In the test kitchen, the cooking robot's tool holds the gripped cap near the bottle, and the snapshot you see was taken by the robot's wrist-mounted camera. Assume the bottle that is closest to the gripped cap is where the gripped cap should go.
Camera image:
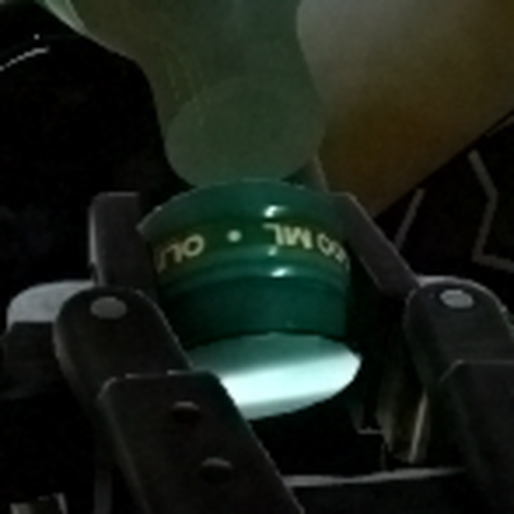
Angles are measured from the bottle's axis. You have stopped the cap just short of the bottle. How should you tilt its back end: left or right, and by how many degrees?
Right, 6°
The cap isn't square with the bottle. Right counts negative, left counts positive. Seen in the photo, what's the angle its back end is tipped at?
6°
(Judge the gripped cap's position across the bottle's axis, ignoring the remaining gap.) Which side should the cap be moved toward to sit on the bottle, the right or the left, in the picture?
right
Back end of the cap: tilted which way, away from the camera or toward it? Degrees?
Away from the camera, 8°
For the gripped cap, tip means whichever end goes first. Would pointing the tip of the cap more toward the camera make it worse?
Yes
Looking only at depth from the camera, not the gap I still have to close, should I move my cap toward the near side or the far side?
Toward the near side.
